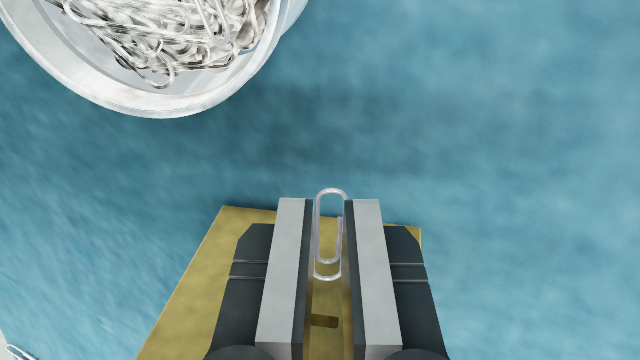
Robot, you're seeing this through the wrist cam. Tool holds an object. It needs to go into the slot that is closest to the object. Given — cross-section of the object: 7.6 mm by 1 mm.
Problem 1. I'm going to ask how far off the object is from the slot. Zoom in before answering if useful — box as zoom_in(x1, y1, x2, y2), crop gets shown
zoom_in(190, 110, 440, 360)
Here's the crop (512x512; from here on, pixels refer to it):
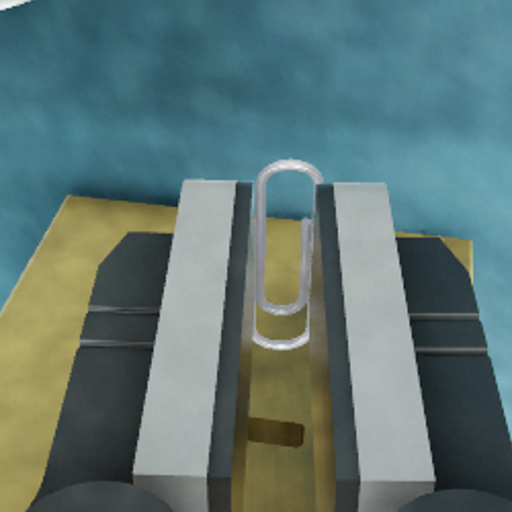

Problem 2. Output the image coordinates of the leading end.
[280, 348]

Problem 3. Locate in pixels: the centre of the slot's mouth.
[261, 430]

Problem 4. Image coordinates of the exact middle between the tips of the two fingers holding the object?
[281, 300]

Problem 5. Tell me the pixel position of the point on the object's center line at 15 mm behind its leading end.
[282, 259]

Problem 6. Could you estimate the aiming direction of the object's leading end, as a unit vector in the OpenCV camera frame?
[-0.01, 0.74, 0.67]

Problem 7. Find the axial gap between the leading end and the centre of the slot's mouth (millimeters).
11.7

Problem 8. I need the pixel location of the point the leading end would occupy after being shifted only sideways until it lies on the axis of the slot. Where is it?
[262, 357]

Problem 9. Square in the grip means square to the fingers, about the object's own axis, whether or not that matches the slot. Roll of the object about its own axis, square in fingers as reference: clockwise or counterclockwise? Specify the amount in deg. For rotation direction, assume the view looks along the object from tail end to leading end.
1° counterclockwise

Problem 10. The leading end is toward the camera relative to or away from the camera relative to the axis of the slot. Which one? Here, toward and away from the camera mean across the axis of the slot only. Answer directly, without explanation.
Away

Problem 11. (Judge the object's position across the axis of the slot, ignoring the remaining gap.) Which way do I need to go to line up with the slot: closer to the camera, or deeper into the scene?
Closer to the camera.

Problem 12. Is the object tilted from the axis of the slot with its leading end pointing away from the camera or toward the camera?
Away

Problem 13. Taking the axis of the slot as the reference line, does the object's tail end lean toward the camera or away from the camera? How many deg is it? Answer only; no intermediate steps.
10° toward

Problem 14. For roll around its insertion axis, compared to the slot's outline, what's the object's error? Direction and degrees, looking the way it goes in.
Counterclockwise 9°

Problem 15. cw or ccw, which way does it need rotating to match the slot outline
cw

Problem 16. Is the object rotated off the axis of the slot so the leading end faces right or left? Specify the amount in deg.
0°

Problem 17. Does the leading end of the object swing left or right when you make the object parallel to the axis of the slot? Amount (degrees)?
0°
